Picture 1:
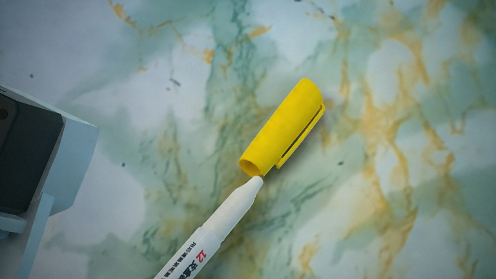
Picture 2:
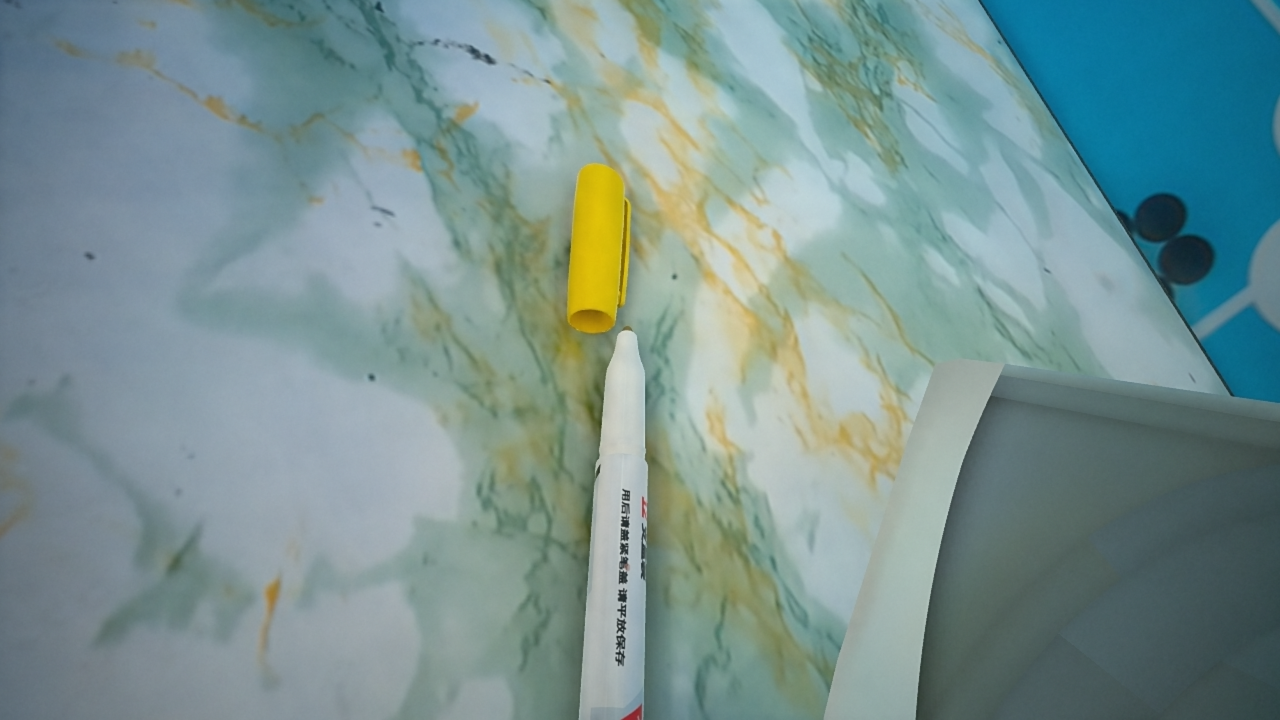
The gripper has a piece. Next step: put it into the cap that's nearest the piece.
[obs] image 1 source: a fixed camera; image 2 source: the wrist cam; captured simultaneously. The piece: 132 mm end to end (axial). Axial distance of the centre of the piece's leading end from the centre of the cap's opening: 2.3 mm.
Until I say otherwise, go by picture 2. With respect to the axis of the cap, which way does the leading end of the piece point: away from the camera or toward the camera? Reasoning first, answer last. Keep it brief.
If it were straight, the piece would be seen about 58° from end-on
It's seen about 54° from end-on
Its tail end leans 58 - 54 = 4° toward the camera, so its leading end points away from the camera
=> Away
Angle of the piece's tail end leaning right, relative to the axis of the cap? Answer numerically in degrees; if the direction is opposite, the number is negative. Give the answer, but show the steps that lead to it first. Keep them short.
Leading end at (627, 326)
50 mm back along its center line: (618, 552)
If it were straight, that would be at (618, 557)
The difference has a component of 0.8 px left
At about 5.51 px/mm, that's 0.8 / 5.51 = 0.1 mm
Its tail end leans asin(0.1 / 50) = 0° that way
=> 0
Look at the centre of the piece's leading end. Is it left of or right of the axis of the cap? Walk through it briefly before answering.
Leading end at (627, 326), cap at (591, 321)
Gap along the axis ≈ 2.3 mm
Pushed straight in, it lands at (627, 317)
Its miss has a component of 36.4 px right
Scale that way ≈ 4.56 px/mm
Offset = 36.4 / 4.56 = 8.0 mm
=> Right
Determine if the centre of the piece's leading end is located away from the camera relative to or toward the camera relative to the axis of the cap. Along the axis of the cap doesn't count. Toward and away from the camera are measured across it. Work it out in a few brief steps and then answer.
Picture 2: leading end at (627, 326), cap at (591, 321)
Picture 1: leading end at (262, 175), cap at (250, 169)
Let g be the gap along the axis, d the offset away from picture 2's camera, and s the offset to the right in picture 2
s ≈ 8.0 mm
In picture 2 it looks 0.5 mm out along the axis: 0.84 g + 0.54 d - 0.02 s = 0.5
In picture 1 it looks 4.7 mm across the axis (right is positive): 0.62 d + 0.78 s = 4.7
Solving: g = 2.4 mm, d = -2.5 mm
=> Toward
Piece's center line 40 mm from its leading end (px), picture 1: (196, 251)
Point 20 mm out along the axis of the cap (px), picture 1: (219, 208)
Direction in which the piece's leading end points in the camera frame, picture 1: [0.57, -0.65, 0.50]
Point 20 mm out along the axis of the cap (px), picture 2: (585, 402)
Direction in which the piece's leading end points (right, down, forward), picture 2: [0.02, -0.84, 0.55]
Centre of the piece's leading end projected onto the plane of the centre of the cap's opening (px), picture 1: (266, 170)
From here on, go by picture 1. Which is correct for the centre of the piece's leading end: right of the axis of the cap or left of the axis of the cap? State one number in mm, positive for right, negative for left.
+4.7
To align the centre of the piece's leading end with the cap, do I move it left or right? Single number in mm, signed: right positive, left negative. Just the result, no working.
-4.7
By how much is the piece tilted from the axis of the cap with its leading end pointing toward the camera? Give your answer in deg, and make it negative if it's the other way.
-3
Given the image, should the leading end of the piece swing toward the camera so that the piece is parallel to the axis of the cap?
Yes
